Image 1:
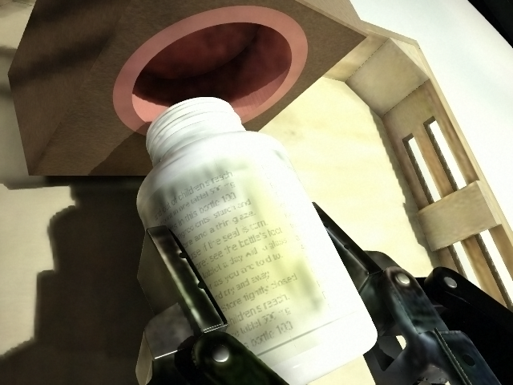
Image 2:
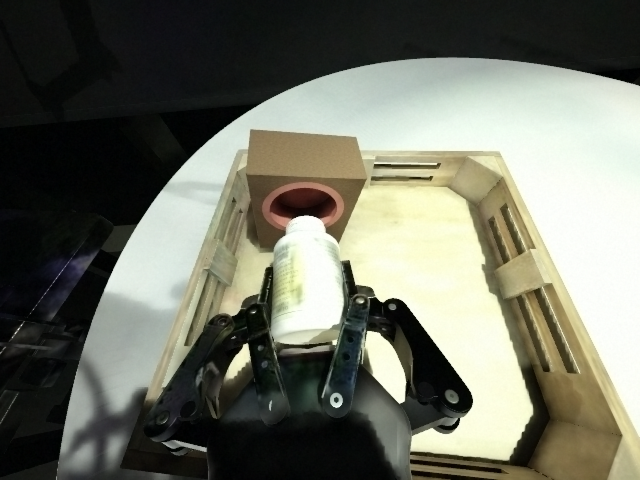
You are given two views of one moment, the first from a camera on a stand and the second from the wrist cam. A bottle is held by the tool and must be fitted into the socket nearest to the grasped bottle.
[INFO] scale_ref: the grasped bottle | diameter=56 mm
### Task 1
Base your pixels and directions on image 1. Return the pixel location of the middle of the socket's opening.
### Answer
(215, 85)
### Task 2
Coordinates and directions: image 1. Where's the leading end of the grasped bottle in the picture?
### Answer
(191, 127)
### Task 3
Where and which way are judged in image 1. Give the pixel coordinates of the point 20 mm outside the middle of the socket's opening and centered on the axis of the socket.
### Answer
(234, 135)
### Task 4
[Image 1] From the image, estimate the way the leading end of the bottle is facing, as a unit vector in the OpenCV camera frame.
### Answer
[-0.39, -0.85, 0.36]
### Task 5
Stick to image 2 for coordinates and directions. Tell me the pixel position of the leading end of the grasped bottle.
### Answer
(305, 227)
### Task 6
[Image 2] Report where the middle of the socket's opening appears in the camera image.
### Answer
(303, 211)
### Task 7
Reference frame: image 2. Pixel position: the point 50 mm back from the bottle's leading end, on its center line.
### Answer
(308, 277)
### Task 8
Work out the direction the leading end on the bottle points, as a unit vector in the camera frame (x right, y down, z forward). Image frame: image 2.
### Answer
[-0.08, -0.82, 0.57]
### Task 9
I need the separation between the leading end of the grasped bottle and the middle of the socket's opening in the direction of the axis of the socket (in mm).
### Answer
2 mm
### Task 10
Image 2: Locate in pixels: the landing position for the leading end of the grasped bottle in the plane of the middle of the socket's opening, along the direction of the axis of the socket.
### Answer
(305, 225)
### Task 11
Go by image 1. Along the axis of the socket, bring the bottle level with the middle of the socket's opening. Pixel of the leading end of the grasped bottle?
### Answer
(189, 122)
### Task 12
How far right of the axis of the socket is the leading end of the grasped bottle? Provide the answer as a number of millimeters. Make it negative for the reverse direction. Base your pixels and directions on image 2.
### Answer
+1
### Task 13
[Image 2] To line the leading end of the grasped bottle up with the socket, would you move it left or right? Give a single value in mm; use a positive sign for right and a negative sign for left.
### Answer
-1
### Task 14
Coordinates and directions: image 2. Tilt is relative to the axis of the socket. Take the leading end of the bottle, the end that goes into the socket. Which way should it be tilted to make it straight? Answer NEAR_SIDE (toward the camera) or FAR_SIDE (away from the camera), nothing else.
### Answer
NEAR_SIDE
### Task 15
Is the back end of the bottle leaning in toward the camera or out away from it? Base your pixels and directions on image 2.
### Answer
toward
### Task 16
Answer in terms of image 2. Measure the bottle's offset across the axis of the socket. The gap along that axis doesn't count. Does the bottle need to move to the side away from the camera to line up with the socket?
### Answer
No
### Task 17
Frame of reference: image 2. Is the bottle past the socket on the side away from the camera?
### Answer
Yes
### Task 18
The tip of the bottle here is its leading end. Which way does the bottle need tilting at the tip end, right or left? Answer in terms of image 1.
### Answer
Right
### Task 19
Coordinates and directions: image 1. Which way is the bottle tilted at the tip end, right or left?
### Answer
Left
